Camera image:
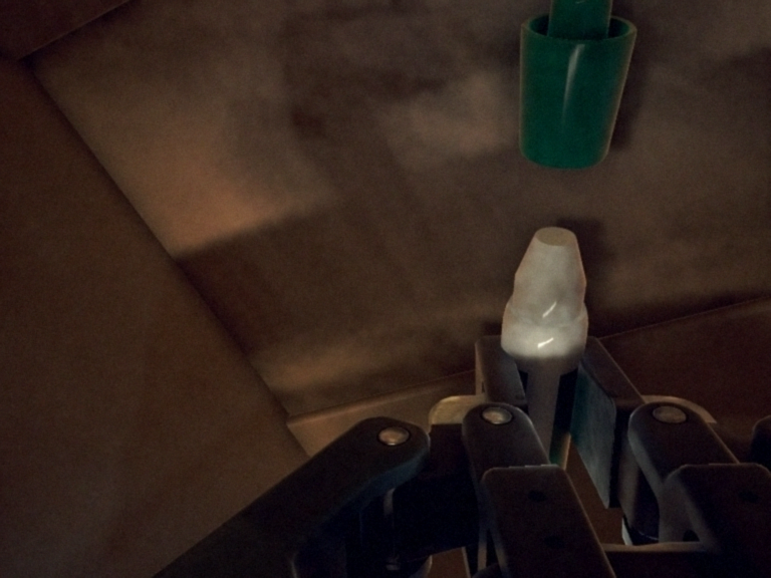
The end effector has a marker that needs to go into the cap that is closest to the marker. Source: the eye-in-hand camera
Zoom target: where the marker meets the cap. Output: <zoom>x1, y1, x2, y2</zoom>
<zoom>310, 80, 720, 490</zoom>
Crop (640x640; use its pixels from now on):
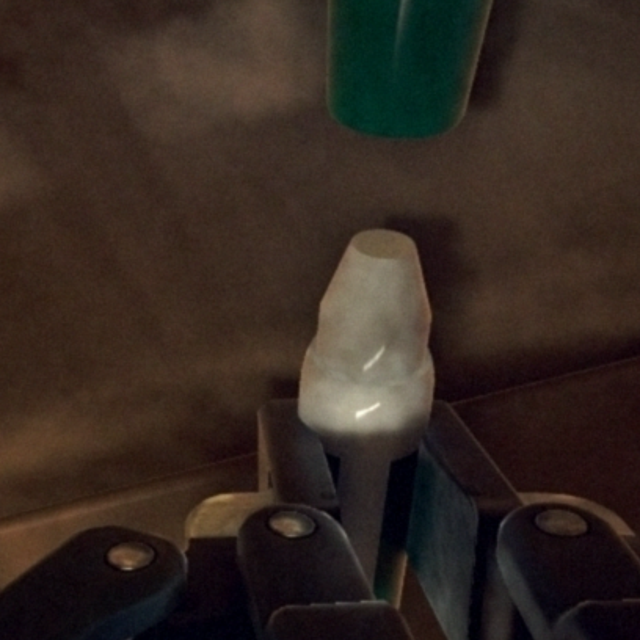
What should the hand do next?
Swing the marker's back end 3 degrees to the far side, pivoting on its leading end. Move the marker 0.7 mm left and 2.9 mm to the far side. Then push it straight in.
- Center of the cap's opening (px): [394, 110]
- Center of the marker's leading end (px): [383, 243]
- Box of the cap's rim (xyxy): [332, 86, 457, 136]
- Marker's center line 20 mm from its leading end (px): [367, 373]
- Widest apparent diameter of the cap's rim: 125 px
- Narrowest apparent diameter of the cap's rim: 50 px
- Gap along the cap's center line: 16.9 mm
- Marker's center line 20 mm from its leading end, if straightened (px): [367, 369]
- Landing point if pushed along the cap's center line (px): [399, 120]
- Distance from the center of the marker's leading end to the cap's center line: 3.0 mm
